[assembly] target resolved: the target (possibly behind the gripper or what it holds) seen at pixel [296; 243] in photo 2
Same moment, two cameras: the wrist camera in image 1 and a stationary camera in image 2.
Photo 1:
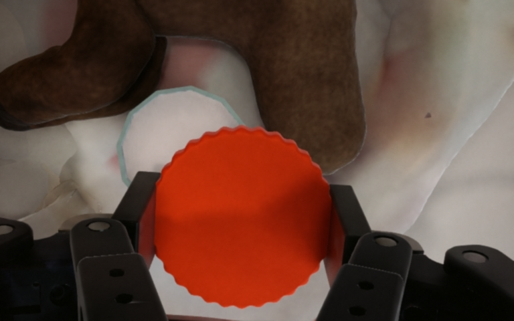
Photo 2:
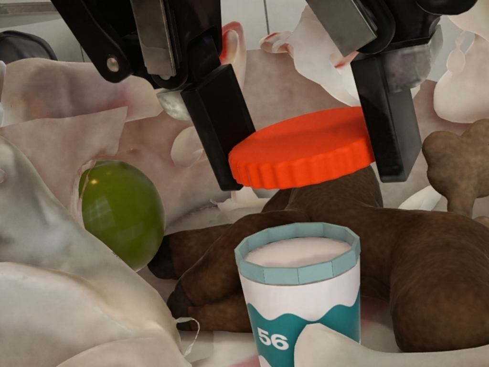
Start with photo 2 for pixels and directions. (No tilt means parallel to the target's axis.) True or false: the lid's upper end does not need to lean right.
false
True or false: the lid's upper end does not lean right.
true
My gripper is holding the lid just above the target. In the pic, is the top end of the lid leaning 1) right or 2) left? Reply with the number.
2
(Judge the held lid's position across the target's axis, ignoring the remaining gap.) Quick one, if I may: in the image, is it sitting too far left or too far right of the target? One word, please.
right
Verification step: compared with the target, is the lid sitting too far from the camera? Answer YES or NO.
NO
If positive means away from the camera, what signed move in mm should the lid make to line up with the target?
+21.3 mm
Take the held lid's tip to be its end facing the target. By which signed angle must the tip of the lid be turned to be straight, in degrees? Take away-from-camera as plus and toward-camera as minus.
-4.9°
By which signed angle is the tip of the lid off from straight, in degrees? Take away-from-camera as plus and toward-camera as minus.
+4.9°
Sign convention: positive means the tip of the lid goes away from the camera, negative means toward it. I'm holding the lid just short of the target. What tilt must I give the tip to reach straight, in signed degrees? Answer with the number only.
-4.9
